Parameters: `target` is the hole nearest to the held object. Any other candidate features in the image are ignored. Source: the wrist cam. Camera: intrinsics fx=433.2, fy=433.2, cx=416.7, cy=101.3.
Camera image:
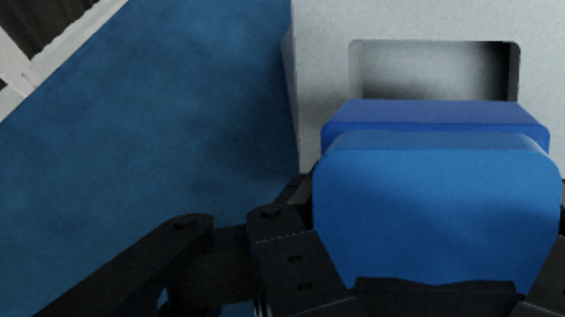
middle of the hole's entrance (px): [431, 124]
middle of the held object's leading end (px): [430, 185]
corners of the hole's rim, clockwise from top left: [347, 39], [521, 41], [511, 205], [351, 198]
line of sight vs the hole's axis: 15.0°
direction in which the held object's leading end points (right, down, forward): [0.01, -0.19, 0.98]
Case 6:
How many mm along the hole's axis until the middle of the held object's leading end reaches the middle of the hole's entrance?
Hard to tell at this size: probably 12 to 31 mm. A closer look would settle it.
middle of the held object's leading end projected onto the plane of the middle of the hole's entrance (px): [432, 167]
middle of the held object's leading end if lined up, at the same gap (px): [429, 136]
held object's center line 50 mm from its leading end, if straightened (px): [423, 259]
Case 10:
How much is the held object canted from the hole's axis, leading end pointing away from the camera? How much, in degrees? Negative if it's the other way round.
1.6
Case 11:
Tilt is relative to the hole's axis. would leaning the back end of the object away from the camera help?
yes
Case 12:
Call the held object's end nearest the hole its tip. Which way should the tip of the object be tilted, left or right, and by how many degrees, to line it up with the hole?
Right, 3.3 degrees
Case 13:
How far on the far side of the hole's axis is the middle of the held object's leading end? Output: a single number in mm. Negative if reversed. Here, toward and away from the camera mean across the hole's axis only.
18.6
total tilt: 3.7°
